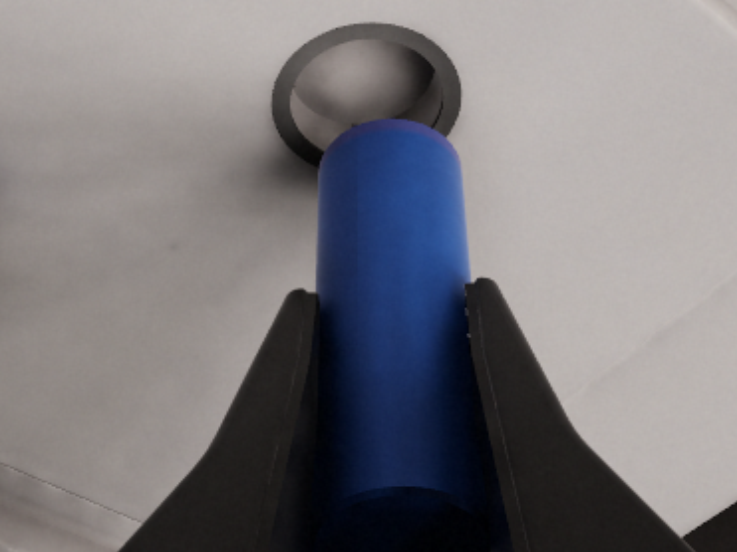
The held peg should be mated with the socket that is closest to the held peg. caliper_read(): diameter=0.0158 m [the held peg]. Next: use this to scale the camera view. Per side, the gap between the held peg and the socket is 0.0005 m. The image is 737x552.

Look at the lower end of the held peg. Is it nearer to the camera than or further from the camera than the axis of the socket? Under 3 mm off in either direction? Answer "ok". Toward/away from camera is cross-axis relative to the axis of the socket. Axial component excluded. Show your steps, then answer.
Leading end at (390, 171), socket at (366, 103)
Gap along the axis ≈ 6.2 mm
Pushed straight in, it lands at (385, 137)
Its miss has a component of 36.3 px further from the camera
Scale that way ≈ 7.03 px/mm
Offset = 36.3 / 7.03 = 5.2 mm
=> further

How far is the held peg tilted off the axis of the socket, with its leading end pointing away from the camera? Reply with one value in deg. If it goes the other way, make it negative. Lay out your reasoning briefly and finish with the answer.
If it were straight, the held peg would be seen about 40° from end-on
It's seen about 41° from end-on
Its back end leans 41 - 40 = 1° further from the camera, so its leading end points nearer to the camera
=> -1

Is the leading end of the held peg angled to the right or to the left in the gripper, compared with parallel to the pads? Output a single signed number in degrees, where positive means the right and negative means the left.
0

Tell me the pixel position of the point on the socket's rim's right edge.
(443, 92)

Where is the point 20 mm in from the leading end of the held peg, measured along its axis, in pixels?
(394, 301)

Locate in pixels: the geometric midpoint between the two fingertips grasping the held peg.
(402, 337)

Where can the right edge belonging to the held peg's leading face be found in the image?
(461, 165)

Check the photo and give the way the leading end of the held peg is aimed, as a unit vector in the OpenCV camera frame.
[-0.01, -0.68, 0.73]

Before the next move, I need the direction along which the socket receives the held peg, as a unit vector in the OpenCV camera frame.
[-0.09, -0.66, 0.74]

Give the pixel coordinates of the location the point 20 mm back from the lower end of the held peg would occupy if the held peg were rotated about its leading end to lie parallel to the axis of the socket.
(408, 298)
